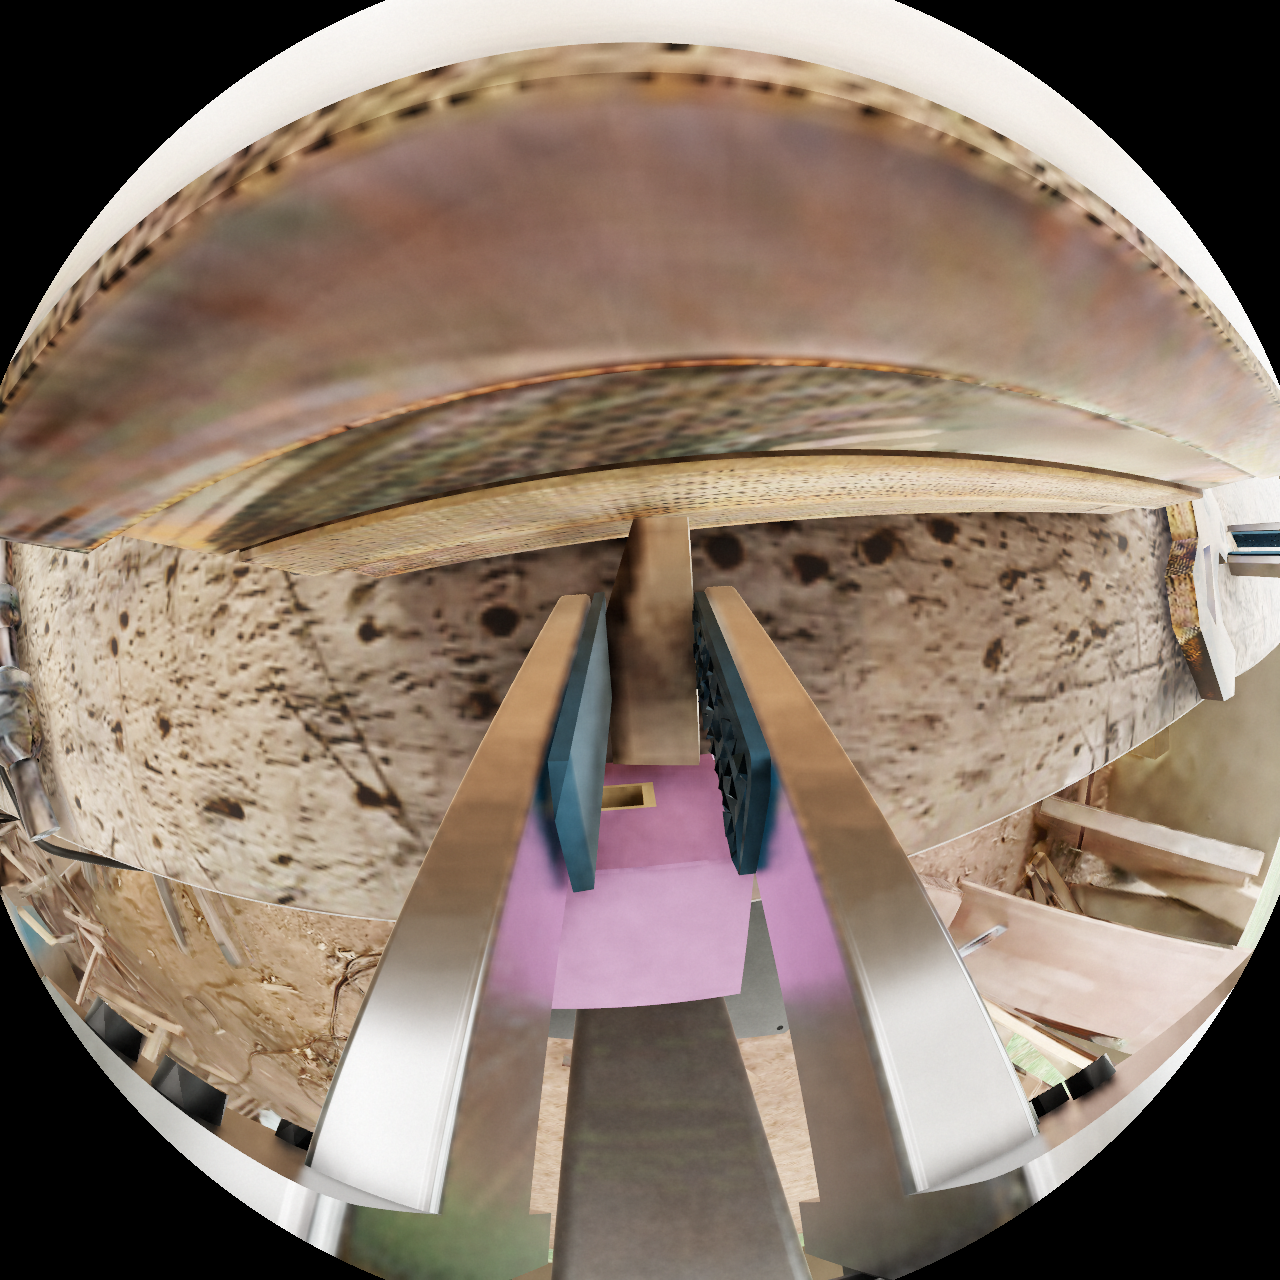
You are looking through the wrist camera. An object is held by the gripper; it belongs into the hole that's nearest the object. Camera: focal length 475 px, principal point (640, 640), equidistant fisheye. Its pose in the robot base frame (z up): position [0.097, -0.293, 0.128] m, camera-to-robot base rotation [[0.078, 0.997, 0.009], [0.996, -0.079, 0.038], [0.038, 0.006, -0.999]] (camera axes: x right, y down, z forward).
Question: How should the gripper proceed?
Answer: Roll the object 11.4 deg counterclockwise, as seen from its tail end. Shift the object 0.014 m left and 0.005 m closer to the camera. Then push it straight in.

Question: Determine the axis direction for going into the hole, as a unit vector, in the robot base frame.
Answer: [0.97, 0.00, -0.24]

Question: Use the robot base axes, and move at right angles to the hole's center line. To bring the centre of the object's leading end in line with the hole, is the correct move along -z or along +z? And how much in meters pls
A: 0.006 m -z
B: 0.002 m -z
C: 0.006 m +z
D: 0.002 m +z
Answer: C

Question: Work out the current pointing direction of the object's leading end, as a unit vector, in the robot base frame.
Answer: [0.97, 0.00, -0.23]

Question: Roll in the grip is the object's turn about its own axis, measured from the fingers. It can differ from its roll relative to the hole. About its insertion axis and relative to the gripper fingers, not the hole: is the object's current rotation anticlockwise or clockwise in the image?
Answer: clockwise

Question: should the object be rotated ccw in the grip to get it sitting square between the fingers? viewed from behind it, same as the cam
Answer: yes

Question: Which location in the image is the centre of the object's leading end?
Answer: (657, 758)

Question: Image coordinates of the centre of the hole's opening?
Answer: (595, 798)

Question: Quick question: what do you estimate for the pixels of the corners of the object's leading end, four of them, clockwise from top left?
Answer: (618, 752), (700, 752), (699, 765), (613, 764)

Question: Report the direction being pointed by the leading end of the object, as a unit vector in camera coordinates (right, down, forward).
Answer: [0.06, 0.97, 0.24]
